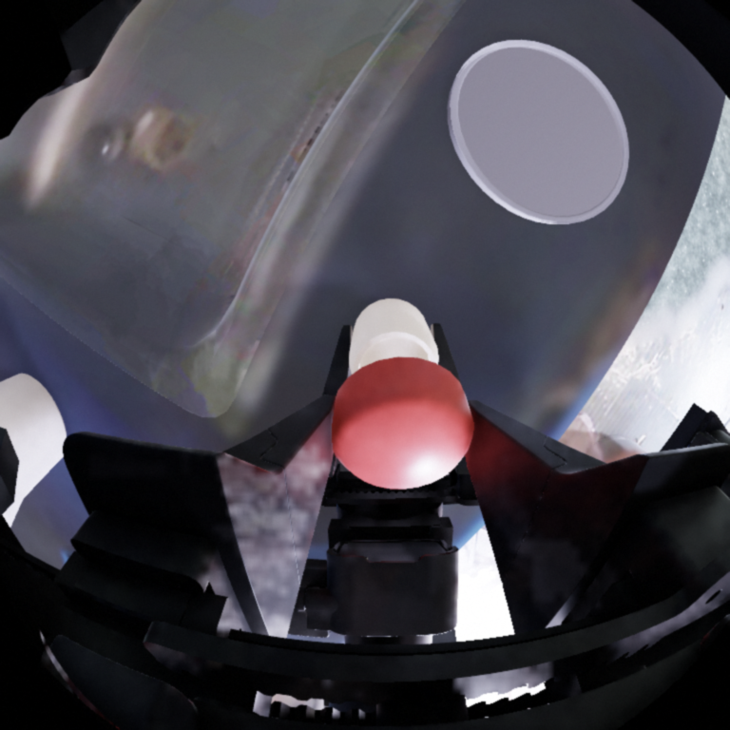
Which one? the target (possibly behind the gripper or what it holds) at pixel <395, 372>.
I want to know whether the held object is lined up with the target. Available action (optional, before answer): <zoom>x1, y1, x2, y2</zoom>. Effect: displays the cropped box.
<zoom>270, 290, 490, 510</zoom>
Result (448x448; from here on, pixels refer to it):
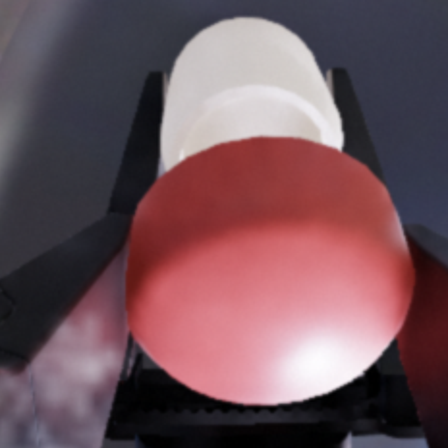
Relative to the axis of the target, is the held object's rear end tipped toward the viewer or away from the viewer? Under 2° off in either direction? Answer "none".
Away
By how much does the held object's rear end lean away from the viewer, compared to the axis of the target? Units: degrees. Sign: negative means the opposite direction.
14
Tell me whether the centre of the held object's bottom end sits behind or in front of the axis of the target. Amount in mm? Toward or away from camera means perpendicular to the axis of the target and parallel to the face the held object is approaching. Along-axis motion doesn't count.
0.2 mm behind
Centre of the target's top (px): [254, 168]
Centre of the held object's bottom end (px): [265, 249]
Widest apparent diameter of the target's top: 172 px
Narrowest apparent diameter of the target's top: 157 px
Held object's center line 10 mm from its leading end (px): [269, 296]
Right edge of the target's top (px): [340, 158]
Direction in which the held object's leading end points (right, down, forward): [0.02, -0.56, 0.83]
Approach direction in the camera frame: [0.04, -0.34, 0.94]
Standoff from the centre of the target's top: 34.3 mm
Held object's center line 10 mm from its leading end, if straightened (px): [268, 282]
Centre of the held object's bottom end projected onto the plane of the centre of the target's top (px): [255, 169]
